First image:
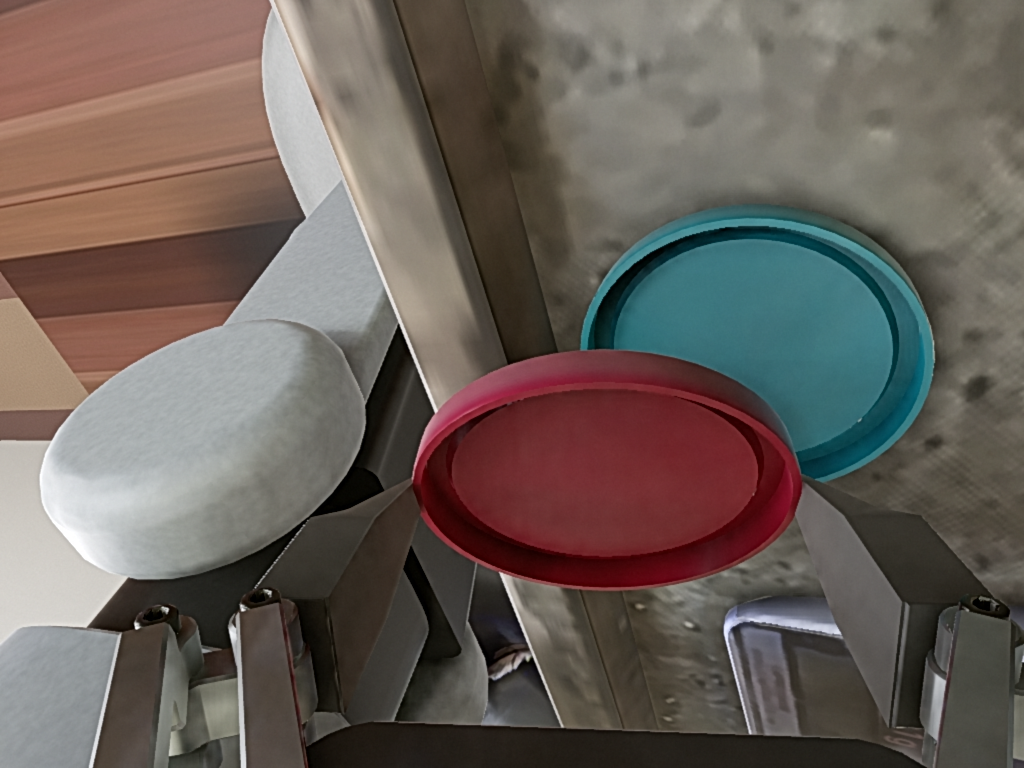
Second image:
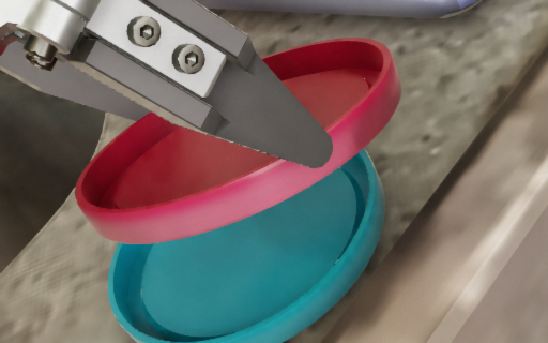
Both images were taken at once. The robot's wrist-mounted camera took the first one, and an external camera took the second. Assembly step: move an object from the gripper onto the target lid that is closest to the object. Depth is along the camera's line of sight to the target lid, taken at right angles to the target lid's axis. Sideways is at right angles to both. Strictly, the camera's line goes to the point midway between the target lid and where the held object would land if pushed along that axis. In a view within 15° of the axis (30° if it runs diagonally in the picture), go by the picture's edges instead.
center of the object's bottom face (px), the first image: [601, 471]
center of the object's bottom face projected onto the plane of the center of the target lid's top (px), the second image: [309, 250]
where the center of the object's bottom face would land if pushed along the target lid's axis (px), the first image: [628, 374]
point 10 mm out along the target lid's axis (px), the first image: [741, 397]
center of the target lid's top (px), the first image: [743, 372]
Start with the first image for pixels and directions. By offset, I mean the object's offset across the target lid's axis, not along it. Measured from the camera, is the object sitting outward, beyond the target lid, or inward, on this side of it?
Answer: Outward
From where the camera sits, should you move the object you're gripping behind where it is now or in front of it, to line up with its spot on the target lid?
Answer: In front
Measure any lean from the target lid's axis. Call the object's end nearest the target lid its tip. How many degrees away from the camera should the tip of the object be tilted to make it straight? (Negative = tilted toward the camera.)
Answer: 10.1°
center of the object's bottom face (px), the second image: [245, 151]
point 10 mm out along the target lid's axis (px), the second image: [220, 202]
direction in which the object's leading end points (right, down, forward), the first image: [0.07, -0.76, 0.65]
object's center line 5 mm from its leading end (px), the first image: [601, 490]
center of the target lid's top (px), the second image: [237, 227]
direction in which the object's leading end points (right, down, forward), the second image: [0.40, 0.85, 0.34]
